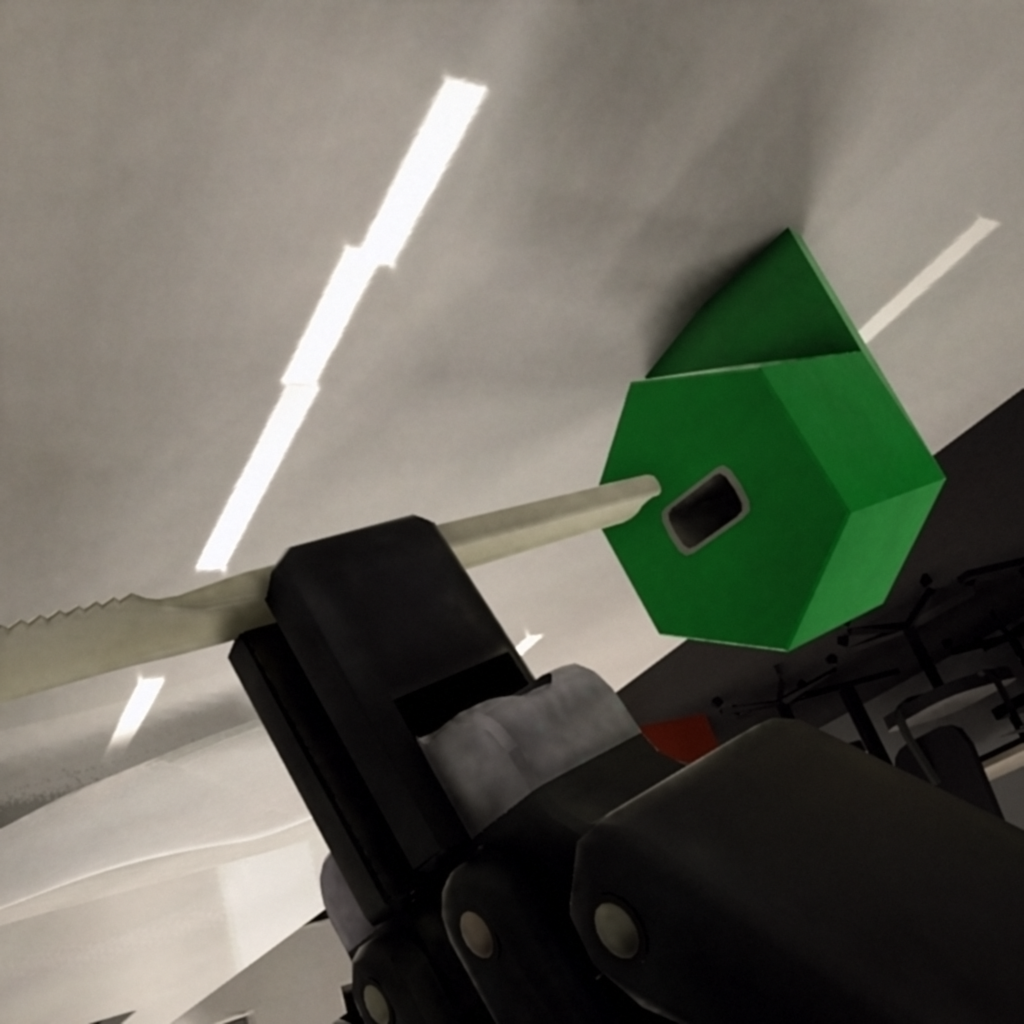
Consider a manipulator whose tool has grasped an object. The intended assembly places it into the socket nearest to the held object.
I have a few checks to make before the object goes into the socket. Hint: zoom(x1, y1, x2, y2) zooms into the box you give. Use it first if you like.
zoom(430, 380, 810, 760)
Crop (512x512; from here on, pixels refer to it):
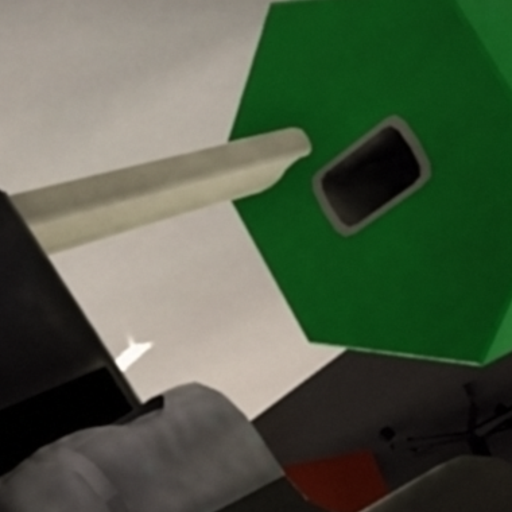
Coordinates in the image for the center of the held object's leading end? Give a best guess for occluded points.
(289, 156)
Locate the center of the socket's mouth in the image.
(369, 177)
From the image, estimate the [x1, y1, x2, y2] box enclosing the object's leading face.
[261, 126, 318, 185]
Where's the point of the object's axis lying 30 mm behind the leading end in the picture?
(114, 204)
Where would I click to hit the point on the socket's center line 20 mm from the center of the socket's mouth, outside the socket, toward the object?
(271, 207)
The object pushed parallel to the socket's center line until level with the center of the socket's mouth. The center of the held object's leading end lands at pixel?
(378, 132)
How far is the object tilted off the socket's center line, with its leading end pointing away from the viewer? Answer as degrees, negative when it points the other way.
1
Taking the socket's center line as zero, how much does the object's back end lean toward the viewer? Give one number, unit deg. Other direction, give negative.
1
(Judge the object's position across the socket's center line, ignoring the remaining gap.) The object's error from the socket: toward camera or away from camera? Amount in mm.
Toward camera, 3.5 mm.
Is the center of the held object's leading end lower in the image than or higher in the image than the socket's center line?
higher
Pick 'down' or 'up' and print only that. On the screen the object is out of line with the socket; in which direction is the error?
up
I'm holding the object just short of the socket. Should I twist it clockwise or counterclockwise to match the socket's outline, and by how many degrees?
Clockwise, 2 degrees.
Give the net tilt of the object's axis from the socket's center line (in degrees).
1 deg
